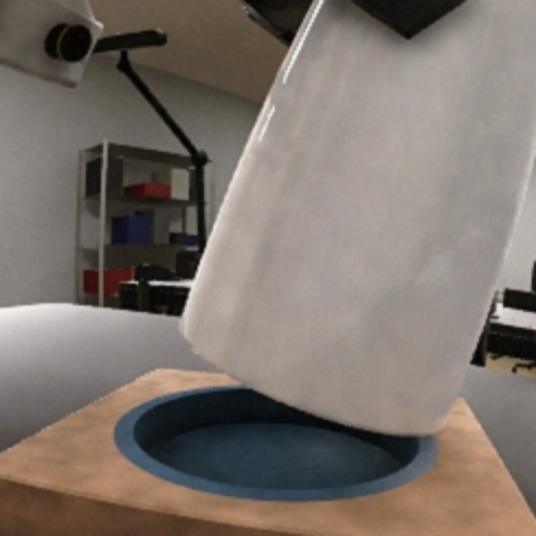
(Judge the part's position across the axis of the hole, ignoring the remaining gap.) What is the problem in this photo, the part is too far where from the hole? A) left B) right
B
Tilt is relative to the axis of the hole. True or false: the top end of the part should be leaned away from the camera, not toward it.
True
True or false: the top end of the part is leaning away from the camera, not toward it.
False
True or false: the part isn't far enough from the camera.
False
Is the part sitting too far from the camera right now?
Yes
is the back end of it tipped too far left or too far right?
right
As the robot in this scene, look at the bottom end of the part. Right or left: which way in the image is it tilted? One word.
left
